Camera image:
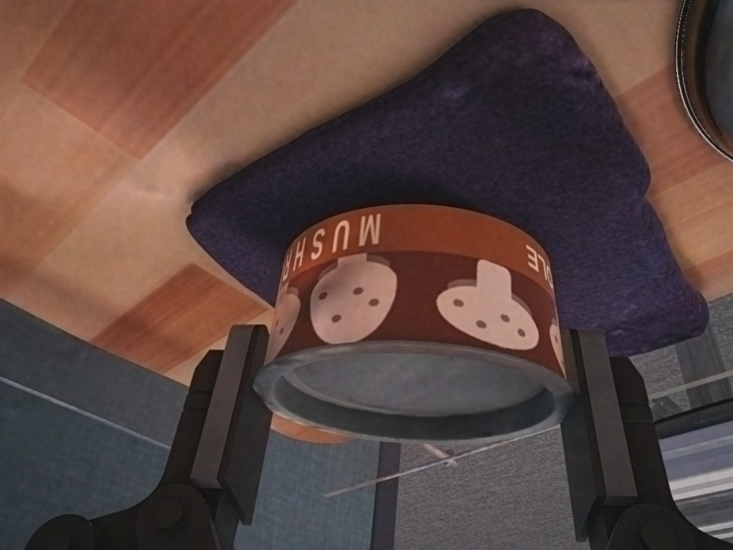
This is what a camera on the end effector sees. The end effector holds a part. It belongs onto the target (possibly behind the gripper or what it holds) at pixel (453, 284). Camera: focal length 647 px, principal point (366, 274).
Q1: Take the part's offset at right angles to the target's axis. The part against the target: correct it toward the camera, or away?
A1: away

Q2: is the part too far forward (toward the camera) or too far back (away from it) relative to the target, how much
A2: too far forward, 13 mm

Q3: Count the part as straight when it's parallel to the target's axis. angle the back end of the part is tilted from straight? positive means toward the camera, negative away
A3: -12°

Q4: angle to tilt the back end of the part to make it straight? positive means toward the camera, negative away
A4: +12°

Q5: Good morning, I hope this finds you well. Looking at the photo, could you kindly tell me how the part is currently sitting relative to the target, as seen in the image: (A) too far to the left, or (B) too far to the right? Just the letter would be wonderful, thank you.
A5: A

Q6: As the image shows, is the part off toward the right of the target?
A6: No

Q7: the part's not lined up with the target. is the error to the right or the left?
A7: to the left
